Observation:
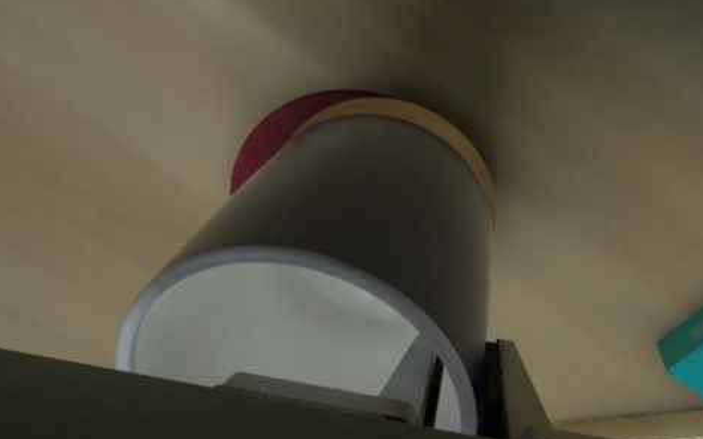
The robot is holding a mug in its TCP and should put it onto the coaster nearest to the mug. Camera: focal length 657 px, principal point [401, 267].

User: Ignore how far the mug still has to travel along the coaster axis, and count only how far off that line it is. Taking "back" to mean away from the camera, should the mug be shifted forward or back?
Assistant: back
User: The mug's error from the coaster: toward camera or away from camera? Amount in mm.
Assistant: Toward camera, 9.1 mm.
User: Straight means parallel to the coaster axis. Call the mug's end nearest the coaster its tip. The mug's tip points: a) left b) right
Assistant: b
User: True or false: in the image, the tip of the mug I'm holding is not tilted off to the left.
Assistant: True
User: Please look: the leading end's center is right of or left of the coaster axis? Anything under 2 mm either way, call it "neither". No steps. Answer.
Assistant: right
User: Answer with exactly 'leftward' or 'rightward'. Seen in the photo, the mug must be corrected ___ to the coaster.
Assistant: leftward
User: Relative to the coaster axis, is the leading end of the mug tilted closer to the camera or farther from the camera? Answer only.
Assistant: farther
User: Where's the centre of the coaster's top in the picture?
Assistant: [355, 216]
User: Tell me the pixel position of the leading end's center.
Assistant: [382, 209]
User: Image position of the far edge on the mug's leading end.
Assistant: [356, 298]
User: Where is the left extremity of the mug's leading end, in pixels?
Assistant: [275, 174]
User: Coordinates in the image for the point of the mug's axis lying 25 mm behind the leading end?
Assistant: [366, 243]
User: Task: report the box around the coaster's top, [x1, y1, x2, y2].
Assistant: [231, 93, 483, 315]
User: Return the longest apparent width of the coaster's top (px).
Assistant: 258
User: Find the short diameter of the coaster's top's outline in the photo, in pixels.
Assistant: 220
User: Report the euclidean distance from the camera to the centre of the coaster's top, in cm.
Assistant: 23.4 cm
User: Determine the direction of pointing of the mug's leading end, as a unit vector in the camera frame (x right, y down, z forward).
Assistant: [0.17, -0.49, 0.85]
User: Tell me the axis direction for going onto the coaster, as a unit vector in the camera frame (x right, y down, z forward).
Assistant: [0.10, -0.56, 0.82]
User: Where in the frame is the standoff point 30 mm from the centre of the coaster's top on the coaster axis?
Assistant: [340, 263]
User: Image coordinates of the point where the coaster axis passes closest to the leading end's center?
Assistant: [352, 224]
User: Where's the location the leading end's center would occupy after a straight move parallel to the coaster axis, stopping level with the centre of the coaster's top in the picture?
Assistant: [384, 201]
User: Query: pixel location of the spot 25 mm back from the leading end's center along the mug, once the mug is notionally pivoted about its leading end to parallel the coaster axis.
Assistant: [372, 249]
